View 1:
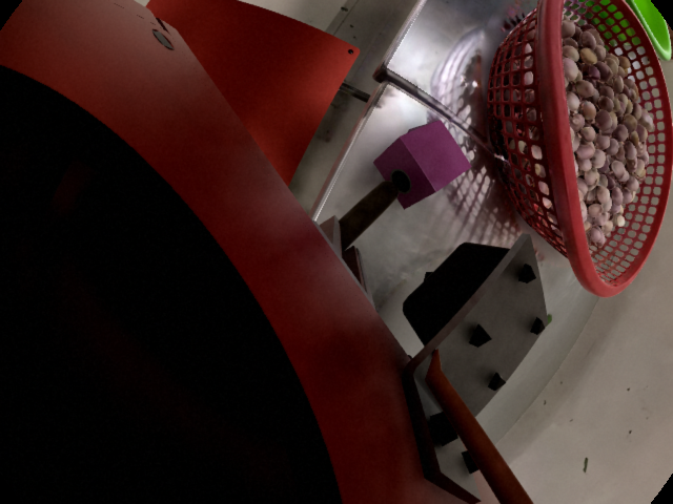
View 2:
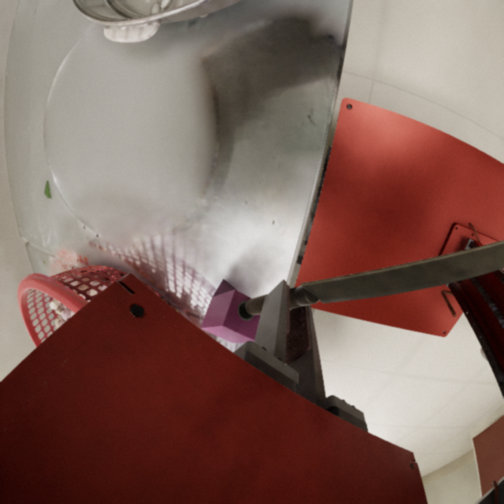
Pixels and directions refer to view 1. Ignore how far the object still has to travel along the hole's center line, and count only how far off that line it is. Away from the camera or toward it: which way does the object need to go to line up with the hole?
toward
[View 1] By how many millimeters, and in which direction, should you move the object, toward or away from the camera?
2.3 mm toward the camera
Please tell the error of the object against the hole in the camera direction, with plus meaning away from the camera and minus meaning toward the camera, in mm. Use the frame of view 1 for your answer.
+2.3 mm
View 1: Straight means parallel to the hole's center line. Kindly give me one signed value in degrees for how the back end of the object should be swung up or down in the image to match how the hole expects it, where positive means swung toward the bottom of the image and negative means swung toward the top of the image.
-9°
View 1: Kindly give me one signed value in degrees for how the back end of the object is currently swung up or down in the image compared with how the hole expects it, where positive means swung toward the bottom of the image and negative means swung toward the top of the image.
+9°
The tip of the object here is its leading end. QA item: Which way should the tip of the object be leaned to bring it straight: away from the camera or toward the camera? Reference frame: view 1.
The tip should be leaned 7° toward the camera.
